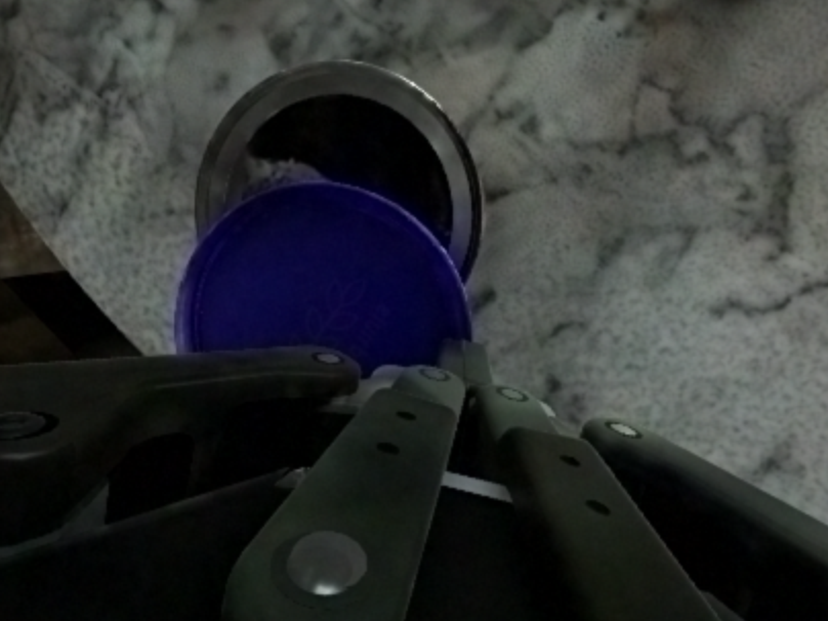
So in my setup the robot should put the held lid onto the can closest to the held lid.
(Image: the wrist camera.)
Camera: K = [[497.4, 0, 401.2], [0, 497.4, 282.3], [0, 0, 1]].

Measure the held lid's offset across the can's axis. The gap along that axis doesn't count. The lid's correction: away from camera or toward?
Toward the camera.
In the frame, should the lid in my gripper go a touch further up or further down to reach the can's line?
up
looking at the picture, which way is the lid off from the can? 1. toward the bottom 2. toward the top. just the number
1
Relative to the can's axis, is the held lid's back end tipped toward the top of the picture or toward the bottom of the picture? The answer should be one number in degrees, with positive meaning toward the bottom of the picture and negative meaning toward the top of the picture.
-1.7
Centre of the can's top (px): (330,217)
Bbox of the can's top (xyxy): [193, 60, 481, 362]
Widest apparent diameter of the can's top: 304 px
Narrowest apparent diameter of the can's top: 287 px
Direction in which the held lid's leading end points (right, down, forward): [0.20, -0.11, 0.97]
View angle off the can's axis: 18.8 degrees
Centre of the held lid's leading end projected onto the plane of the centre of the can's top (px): (327,333)
